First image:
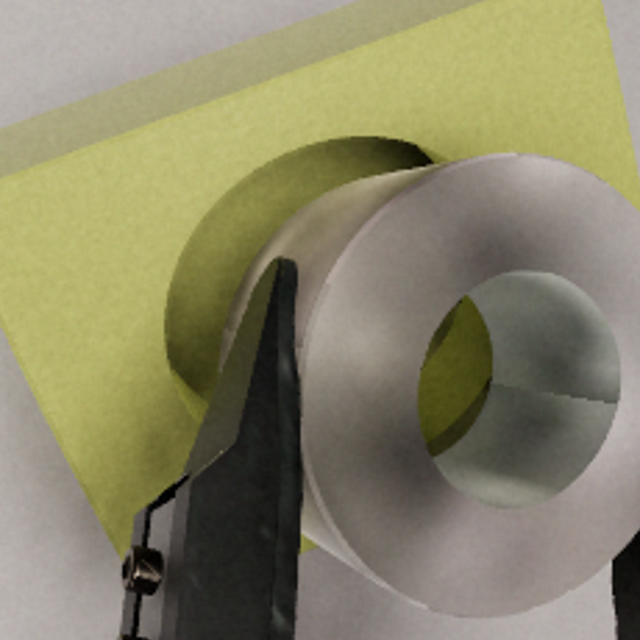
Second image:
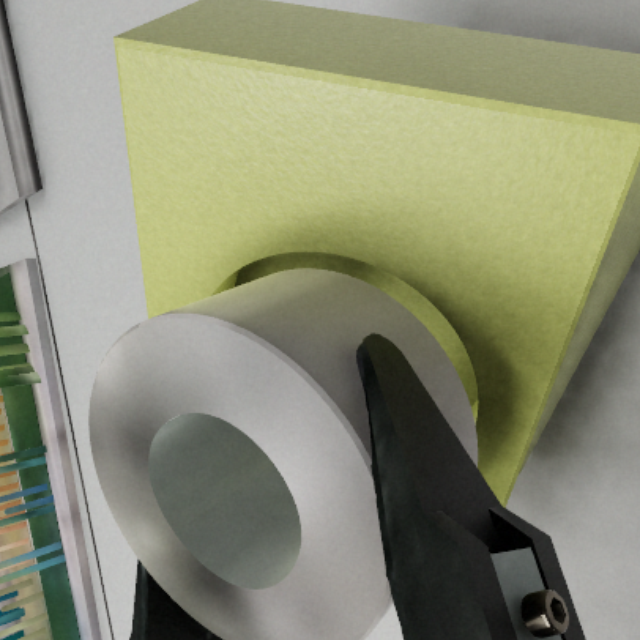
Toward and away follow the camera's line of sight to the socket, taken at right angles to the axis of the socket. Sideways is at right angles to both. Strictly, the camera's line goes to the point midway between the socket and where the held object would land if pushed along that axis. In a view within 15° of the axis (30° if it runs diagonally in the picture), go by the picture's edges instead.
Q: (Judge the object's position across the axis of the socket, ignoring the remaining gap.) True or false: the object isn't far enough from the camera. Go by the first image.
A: False
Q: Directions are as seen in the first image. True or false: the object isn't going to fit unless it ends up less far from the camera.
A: True
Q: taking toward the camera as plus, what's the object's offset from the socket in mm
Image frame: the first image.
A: -5 mm
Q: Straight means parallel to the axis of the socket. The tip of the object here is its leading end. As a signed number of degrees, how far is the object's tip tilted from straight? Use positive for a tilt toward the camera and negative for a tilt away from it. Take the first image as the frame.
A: -10°
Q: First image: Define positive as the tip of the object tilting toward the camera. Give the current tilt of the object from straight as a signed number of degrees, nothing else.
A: -10
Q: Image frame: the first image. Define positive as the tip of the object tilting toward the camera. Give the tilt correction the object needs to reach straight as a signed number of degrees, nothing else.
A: 10
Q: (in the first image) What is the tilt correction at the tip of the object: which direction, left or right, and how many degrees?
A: Right, 16°
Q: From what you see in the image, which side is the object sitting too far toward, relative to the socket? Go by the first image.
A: The right
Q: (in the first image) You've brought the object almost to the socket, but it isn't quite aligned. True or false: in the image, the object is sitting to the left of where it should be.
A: False
